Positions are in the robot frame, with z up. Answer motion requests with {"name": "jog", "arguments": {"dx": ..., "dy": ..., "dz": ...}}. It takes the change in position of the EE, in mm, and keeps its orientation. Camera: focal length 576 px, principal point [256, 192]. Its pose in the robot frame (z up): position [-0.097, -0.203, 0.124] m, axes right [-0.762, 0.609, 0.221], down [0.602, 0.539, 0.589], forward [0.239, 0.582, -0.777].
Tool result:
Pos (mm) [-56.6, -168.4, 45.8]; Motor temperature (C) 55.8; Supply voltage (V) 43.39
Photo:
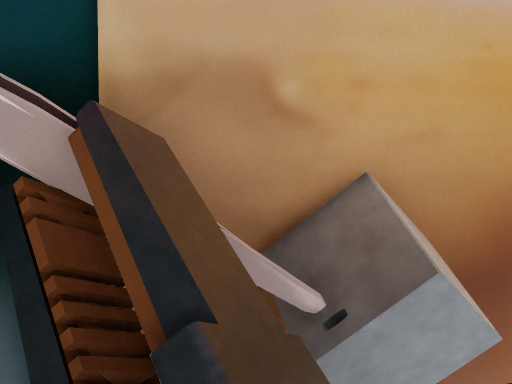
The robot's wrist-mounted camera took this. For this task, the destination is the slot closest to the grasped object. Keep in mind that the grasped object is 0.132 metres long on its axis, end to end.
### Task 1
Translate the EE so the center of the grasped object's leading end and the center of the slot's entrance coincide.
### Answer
{"name": "jog", "arguments": {"dx": -1.1, "dy": 3.7, "dz": 2.9}}
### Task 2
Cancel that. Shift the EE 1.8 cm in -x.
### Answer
{"name": "jog", "arguments": {"dx": -18.0, "dy": 0.0, "dz": 0.0}}
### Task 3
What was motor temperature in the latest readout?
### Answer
55.8 C
